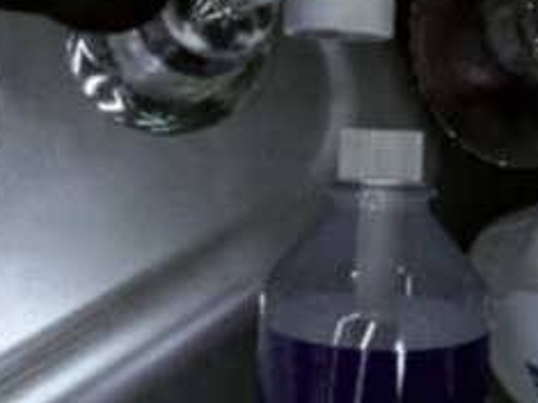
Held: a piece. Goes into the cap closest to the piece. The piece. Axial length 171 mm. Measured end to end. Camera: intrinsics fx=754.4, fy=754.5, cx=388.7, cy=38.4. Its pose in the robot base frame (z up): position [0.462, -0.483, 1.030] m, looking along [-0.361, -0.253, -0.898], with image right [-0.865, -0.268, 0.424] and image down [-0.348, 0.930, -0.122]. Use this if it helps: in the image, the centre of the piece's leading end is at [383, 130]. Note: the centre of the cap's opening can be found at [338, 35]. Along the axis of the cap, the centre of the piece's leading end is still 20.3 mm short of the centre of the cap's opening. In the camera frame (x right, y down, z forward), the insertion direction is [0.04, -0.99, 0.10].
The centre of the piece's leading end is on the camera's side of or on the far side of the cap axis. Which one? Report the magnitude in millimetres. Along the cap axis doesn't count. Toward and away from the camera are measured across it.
Unclear from this view: probably between 12 mm to the camera's side and 8 mm to the far side. I'd look again from closer, or from another side.
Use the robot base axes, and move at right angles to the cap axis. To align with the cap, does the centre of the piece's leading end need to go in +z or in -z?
-z
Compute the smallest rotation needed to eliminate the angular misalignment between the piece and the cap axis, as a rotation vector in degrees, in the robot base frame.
[-1, 0, 1]
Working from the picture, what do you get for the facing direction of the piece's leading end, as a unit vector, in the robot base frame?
[0.26, -0.96, 0.03]
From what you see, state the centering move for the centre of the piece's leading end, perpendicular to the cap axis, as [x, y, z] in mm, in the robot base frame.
[8.3, 2.0, -7.1]
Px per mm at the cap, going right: 4.5
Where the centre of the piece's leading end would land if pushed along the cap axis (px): [386, 36]
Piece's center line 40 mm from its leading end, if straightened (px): [374, 323]
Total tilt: 1.4°
